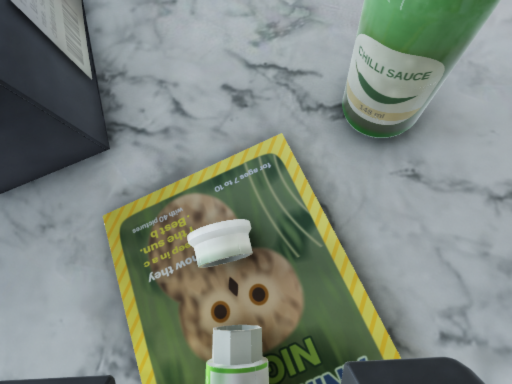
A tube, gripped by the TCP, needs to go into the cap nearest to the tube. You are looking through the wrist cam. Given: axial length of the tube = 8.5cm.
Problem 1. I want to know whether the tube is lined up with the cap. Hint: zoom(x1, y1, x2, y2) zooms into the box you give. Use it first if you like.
zoom(130, 164, 350, 384)
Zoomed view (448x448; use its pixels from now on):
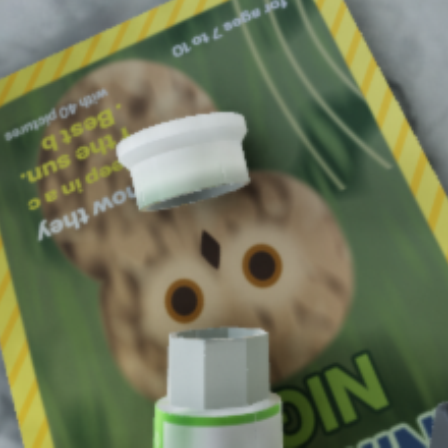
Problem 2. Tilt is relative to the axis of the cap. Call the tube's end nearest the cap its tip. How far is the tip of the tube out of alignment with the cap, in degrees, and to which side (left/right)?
13.3 degrees, right
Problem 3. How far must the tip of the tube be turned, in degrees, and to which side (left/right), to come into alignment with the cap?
13.3 degrees, left
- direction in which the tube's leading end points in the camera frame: [-0.03, -0.94, 0.33]
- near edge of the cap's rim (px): x=194, y=191
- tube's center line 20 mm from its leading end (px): x=218, y=430
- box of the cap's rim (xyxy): [146, 183, 242, 210]
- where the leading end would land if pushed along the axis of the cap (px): x=188, y=198
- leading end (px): x=217, y=332
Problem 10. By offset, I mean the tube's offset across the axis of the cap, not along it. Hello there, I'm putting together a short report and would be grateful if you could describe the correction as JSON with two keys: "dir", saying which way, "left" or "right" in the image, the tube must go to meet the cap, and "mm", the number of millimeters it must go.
{"dir": "right", "mm": 1.9}
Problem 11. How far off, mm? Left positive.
1.9 mm
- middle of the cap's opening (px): x=195, y=196
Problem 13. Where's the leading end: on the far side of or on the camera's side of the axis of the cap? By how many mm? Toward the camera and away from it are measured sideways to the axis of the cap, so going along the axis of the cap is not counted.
Unclear from this view: somewhere between 5.0 mm to the camera's side and 17.0 mm to the far side. A closer look or another angle would help.
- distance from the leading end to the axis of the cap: 2.4 mm
